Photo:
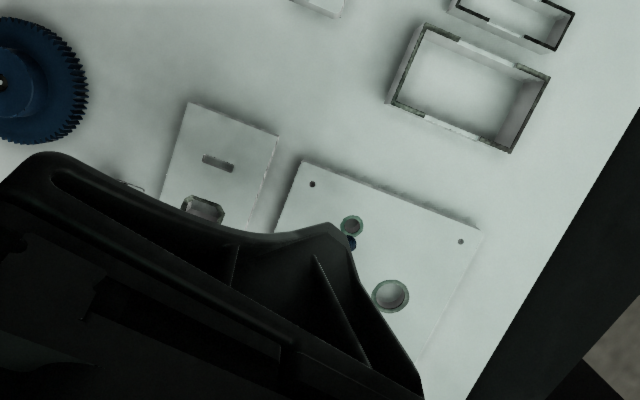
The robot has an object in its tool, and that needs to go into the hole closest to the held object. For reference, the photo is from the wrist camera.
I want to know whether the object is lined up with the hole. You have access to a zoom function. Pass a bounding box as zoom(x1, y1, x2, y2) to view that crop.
zoom(290, 170, 390, 270)
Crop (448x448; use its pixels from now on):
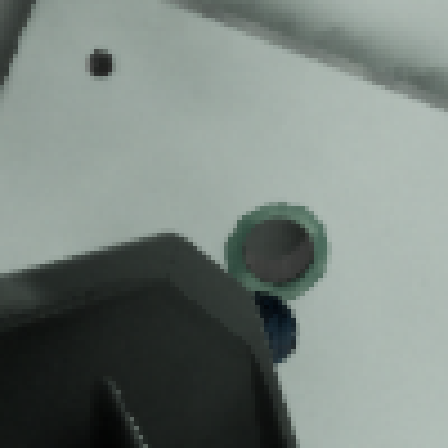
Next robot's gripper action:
Tilt the object's rear end 25.7° to the right and 19.7° away from the viewer, pivoting on its leading end. Move the object 0.36 cm to the right and 0.29 cm away from the viewer. Then push it straight in.
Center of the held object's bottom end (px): (263,329)
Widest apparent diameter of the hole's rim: 72 px
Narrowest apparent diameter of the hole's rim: 67 px
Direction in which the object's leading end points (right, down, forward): [0.50, -0.02, 0.87]
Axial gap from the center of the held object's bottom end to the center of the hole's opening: 3.23 cm
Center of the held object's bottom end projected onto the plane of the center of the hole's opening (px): (245,235)
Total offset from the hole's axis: 0.46 cm
